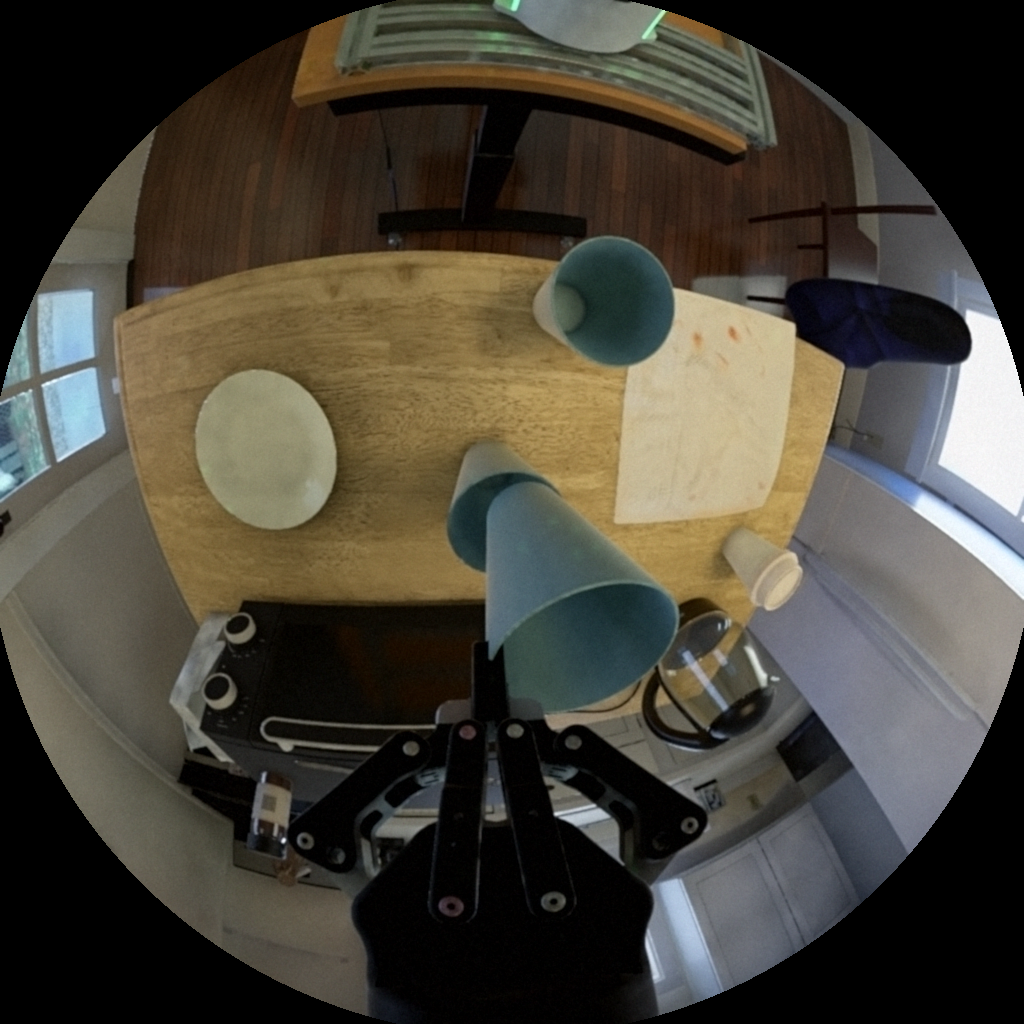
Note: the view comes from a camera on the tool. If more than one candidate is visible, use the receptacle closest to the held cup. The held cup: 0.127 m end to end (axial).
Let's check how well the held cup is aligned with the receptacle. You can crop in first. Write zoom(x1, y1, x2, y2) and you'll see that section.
zoom(330, 370, 680, 720)
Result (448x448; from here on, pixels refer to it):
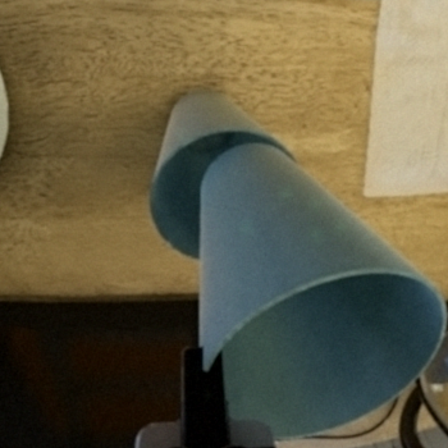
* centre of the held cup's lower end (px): (248, 186)
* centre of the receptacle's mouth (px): (228, 201)
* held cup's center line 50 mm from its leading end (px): (273, 239)
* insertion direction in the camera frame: [-0.17, -0.48, 0.86]
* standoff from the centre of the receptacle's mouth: 3.1 mm
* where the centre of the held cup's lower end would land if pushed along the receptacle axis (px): (247, 183)
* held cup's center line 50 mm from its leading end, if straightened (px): (270, 239)

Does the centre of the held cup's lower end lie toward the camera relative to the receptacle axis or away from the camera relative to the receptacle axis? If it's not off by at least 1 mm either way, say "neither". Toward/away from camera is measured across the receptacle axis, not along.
toward

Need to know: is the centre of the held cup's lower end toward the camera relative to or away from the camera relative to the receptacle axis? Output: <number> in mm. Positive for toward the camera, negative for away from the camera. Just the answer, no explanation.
6.9

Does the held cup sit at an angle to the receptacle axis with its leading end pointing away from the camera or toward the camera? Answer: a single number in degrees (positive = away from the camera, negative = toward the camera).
0

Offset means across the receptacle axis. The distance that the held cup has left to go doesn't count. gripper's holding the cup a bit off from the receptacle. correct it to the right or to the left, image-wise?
to the left

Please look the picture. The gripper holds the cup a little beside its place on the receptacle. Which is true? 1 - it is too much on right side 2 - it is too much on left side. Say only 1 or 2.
1

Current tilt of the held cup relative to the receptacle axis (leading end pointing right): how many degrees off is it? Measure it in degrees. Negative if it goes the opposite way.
-1
